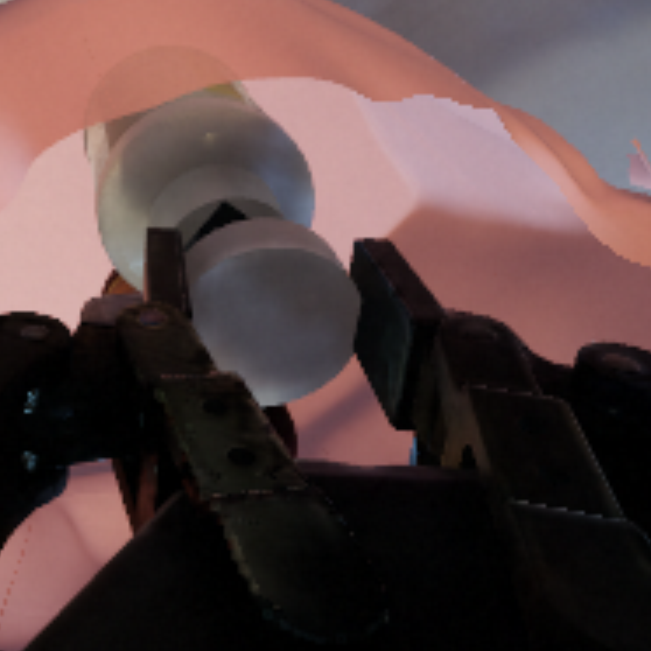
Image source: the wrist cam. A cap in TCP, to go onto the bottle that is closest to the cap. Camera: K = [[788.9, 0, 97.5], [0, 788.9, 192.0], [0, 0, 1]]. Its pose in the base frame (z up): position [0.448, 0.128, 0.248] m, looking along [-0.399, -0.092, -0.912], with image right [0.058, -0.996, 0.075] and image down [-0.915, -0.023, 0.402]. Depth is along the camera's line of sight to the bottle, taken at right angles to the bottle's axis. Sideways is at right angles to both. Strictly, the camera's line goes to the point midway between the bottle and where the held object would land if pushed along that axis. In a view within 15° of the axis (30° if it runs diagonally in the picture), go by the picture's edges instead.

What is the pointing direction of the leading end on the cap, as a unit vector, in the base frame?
[0.02, -0.04, -1.00]
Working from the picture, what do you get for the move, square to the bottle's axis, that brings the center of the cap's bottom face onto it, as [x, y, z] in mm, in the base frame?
[4.8, 4.4, 0.0]
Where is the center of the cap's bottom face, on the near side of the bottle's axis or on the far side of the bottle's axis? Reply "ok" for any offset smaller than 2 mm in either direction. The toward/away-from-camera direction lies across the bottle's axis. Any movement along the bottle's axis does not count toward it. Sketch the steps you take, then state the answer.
Leading end at [255, 298], bottle at [229, 260]
Gap along the axis ≈ 8.3 mm
Pushed straight on, it lands at [246, 279]
Its miss has a component of 24.2 px to the far side
Scale that way ≈ 3.82 px/mm
Offset = 24.2 / 3.82 = 6.3 mm
Answer: far side
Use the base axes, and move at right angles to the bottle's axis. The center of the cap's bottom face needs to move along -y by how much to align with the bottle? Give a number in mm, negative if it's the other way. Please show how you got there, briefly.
Move right ≈ -1.5 mm, along [0.49, -0.87, 0.00]
Move to the far side ≈ -6.4 mm, along [-0.87, -0.49, 0.00]
y: -1.5 × -0.87 + -6.4 × -0.49 = 4.4 mm
Answer: -4.4
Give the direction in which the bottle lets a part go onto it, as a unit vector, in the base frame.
[0.00, 0.00, -1.00]
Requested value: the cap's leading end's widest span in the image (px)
182
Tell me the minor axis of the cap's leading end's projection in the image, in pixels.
150
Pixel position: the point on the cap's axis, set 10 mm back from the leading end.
[265, 325]
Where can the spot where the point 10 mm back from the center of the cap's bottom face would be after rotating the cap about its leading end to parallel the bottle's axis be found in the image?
[268, 324]
